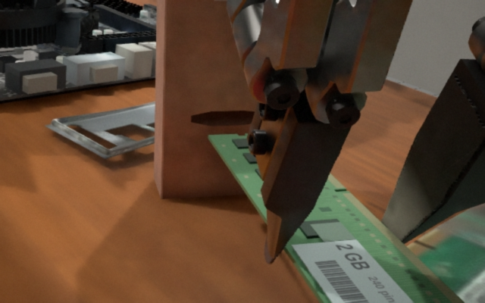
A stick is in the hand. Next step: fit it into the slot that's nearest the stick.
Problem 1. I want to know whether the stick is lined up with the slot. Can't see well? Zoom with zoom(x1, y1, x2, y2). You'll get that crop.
zoom(140, 50, 390, 300)
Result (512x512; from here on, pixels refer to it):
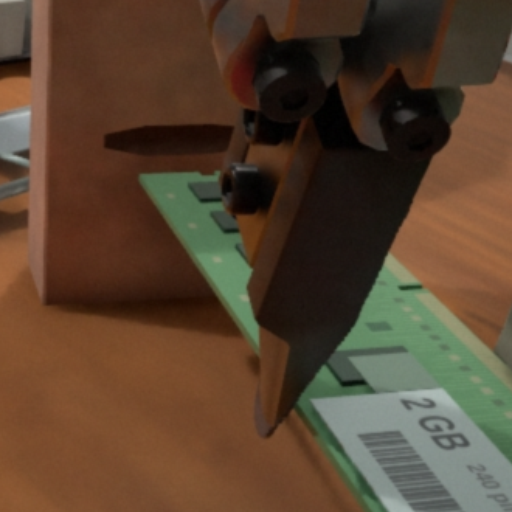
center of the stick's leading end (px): (221, 174)
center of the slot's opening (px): (192, 139)
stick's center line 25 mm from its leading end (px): (261, 222)
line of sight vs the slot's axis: 25°
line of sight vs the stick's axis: 24°
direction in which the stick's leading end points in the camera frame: [-0.25, -0.34, 0.91]
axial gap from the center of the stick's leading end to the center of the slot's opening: 12.1 mm
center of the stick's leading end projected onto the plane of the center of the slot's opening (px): (204, 150)
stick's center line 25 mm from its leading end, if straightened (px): (261, 230)
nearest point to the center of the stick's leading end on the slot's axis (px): (209, 163)
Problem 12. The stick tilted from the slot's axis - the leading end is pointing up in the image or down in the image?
down
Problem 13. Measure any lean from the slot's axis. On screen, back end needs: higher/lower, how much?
Lower, 3°
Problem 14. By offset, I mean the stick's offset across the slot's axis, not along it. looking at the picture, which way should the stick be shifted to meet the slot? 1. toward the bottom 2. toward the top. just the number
2
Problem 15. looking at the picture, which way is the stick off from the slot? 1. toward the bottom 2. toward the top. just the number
1
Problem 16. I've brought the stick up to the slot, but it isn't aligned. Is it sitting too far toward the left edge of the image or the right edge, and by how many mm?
The right edge, 2.2 mm
